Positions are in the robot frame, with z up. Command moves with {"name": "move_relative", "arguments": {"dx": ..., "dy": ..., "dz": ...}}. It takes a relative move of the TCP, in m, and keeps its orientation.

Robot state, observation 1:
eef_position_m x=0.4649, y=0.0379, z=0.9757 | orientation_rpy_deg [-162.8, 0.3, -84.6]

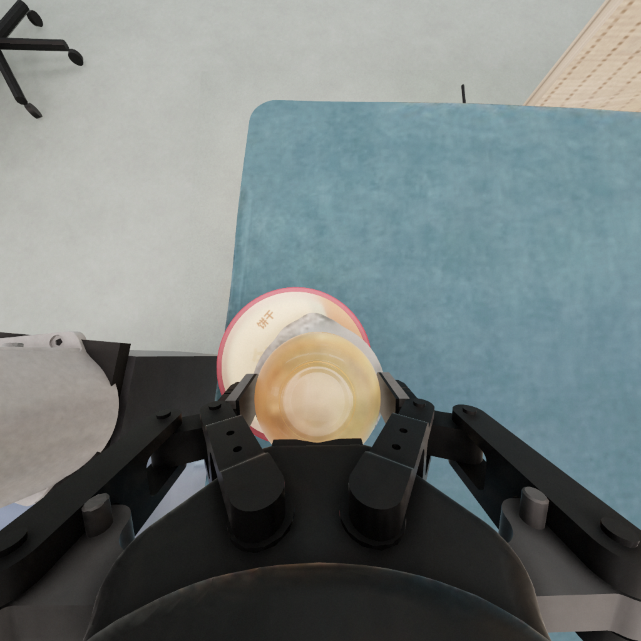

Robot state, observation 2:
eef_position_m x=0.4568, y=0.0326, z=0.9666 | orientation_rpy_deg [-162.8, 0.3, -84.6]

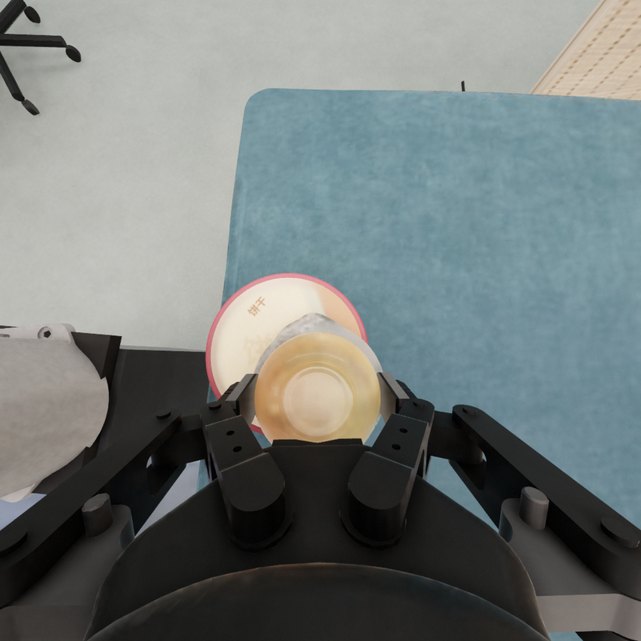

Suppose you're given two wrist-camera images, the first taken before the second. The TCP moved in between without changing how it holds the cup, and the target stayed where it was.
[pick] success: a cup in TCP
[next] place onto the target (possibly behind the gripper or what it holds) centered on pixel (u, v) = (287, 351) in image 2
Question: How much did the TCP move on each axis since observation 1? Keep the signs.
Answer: x=-0.0081, y=-0.0053, z=-0.0091
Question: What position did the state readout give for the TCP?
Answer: x=0.4568, y=0.0326, z=0.9666
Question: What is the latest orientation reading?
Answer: [-162.8, 0.3, -84.6]
